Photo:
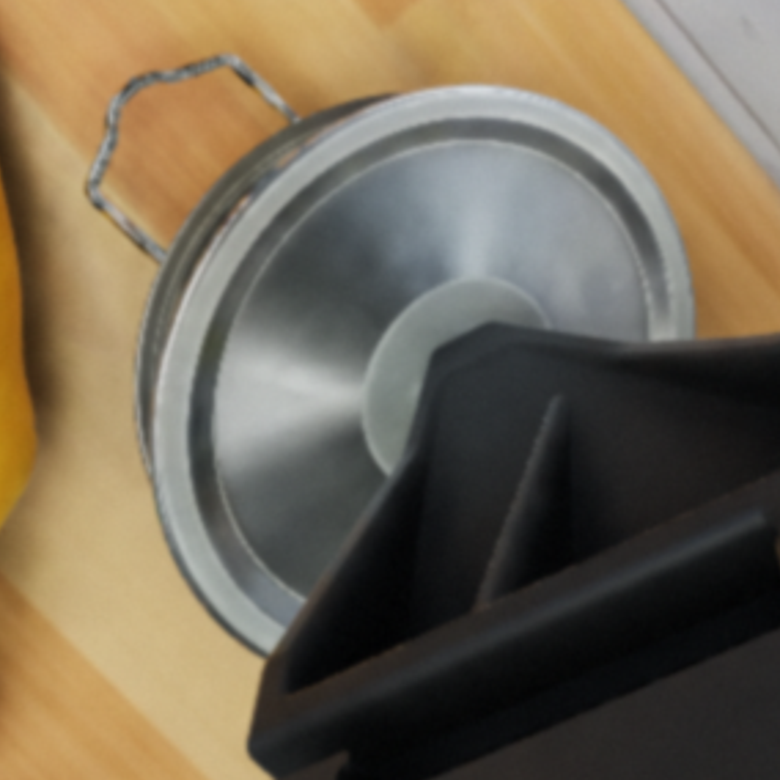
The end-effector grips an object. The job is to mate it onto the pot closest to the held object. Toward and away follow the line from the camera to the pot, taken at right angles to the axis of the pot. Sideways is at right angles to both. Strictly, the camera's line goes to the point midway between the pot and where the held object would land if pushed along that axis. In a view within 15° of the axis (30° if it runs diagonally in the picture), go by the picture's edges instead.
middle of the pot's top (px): (422, 361)
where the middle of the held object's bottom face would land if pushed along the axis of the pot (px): (430, 365)
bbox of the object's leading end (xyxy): [146, 84, 687, 677]
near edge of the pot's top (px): (183, 219)
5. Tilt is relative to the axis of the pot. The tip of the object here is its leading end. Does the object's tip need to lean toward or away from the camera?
It needs to lean away from the camera.
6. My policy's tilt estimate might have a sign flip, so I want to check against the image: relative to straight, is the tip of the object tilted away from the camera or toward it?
The tip is tilted toward the camera.
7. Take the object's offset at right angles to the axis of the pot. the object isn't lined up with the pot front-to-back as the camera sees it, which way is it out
back, away from the camera
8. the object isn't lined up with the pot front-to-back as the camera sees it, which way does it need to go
forward, toward the camera
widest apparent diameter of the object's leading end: 625 px
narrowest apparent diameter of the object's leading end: 503 px
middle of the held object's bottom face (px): (454, 379)
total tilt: 17°
